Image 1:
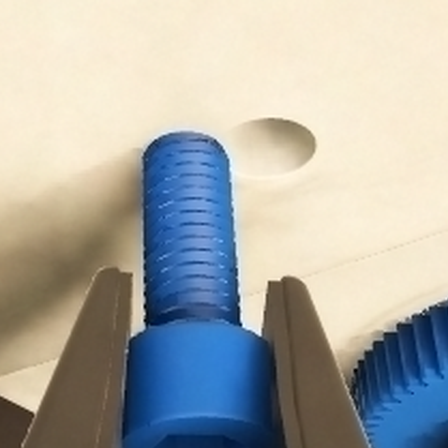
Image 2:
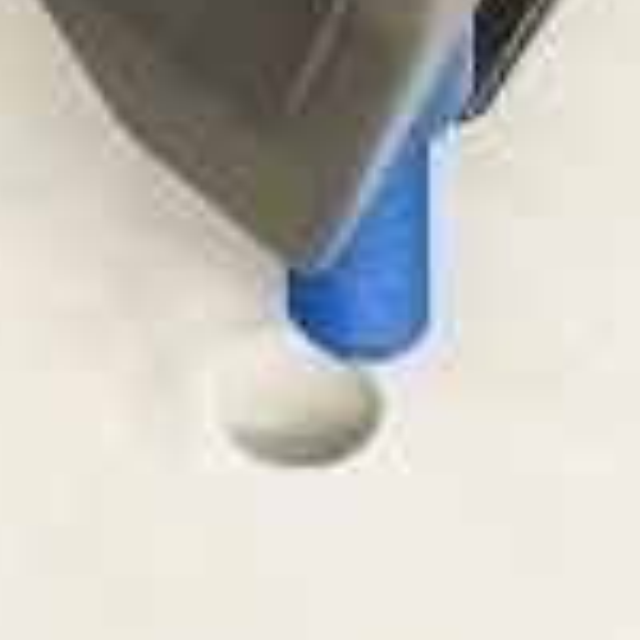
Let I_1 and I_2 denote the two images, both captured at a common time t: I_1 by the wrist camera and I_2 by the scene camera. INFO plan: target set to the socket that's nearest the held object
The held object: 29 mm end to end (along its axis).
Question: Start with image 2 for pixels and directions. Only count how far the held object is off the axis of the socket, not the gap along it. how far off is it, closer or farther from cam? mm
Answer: farther, 6.4 mm
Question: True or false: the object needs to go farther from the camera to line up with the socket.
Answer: False
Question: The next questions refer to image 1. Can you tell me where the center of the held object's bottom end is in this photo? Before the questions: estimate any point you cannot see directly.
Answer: [186, 158]
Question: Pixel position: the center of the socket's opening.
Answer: [266, 150]
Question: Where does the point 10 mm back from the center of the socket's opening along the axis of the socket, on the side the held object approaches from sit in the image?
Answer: [274, 241]
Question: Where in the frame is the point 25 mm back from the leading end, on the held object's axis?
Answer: [196, 409]
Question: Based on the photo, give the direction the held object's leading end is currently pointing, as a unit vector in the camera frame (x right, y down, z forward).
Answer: [-0.02, -0.79, 0.61]
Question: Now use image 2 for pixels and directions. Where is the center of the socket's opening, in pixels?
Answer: [300, 404]
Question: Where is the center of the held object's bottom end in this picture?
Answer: [360, 312]
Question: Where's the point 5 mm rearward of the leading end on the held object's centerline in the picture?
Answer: [357, 259]
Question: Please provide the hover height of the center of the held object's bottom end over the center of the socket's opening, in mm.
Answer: 0.3 mm
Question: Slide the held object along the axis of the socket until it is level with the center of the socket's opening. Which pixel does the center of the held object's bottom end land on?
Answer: [360, 315]
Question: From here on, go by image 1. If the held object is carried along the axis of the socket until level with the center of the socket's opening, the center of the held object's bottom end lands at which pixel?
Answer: [186, 156]
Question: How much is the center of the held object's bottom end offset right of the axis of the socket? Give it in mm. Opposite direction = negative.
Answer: -7.5
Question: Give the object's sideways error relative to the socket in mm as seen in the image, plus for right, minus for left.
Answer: -7.5 mm
